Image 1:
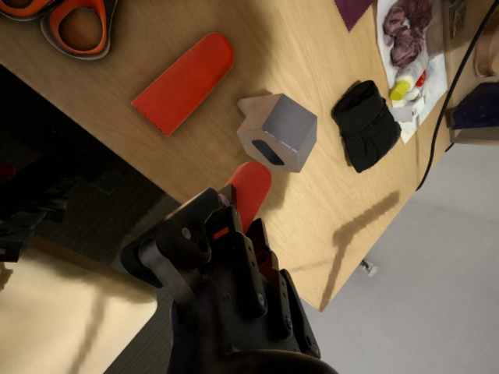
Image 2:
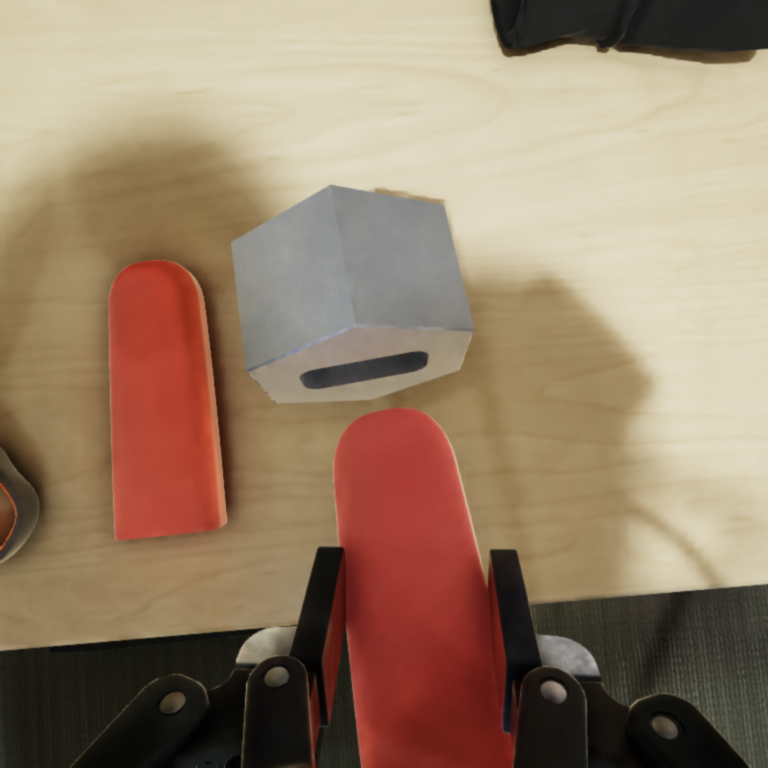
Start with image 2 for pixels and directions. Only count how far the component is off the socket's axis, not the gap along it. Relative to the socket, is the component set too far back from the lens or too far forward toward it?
Too far back from the lens, 3.3 mm.
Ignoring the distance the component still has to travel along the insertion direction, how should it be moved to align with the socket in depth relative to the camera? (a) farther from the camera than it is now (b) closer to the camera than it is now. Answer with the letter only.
b
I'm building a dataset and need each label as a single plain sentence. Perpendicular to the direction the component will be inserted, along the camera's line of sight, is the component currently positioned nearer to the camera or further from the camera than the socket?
It is positioned further from the camera.
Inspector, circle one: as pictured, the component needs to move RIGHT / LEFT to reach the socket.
Left
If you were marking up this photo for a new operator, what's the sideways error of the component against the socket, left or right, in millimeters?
Right, 3.9 mm
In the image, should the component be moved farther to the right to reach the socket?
No
